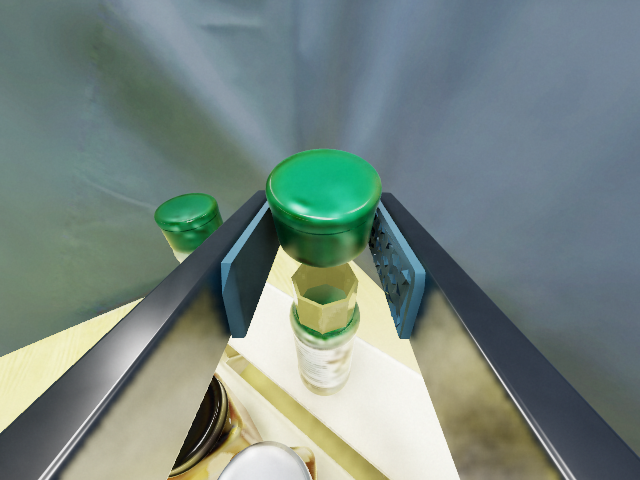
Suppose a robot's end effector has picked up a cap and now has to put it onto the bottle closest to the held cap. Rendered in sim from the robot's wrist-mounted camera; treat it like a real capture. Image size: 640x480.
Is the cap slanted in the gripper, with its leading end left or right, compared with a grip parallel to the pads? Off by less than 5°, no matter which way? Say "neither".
neither
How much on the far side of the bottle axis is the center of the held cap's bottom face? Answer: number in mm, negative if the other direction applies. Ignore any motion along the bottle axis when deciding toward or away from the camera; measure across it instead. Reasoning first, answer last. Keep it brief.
Leading end at [323, 229], bottle at [324, 279]
Gap along the axis ≈ 24.4 mm
Pushed straight on, it lands at [324, 272]
Its miss has a component of 6.7 px farther from the camera
Scale that way ≈ 1.77 px/mm
Offset = 6.7 / 1.77 = 3.8 mm
Final answer: 3.8
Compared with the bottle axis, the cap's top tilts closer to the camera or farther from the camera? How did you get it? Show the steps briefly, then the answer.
If it were straight, the cap would be seen about 51° from end-on
It's seen about 41° from end-on
Its top leans 51 - 41 = 10° closer to the camera, so its leading end points farther from the camera
Final answer: Closer
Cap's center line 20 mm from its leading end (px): [323, 186]
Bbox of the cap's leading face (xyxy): [277, 198, 369, 268]
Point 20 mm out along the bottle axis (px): [324, 244]
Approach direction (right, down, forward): [0.02, 0.75, 0.66]
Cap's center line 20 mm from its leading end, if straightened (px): [323, 180]
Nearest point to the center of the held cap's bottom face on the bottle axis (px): [324, 235]
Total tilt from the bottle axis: 11°
